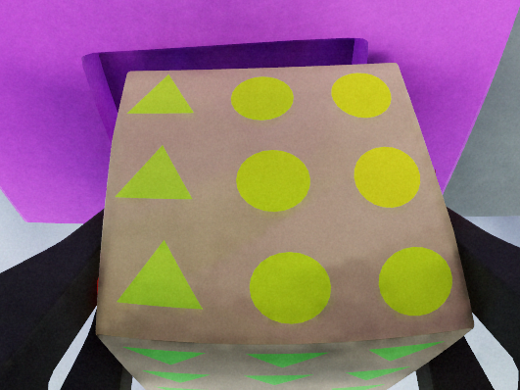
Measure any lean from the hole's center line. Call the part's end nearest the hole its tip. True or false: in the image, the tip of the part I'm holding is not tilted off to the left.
True
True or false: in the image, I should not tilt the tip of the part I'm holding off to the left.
False
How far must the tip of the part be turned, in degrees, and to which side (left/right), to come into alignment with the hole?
3 degrees, left
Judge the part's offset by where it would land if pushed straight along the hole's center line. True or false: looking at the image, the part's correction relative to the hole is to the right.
False
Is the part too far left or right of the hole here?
right
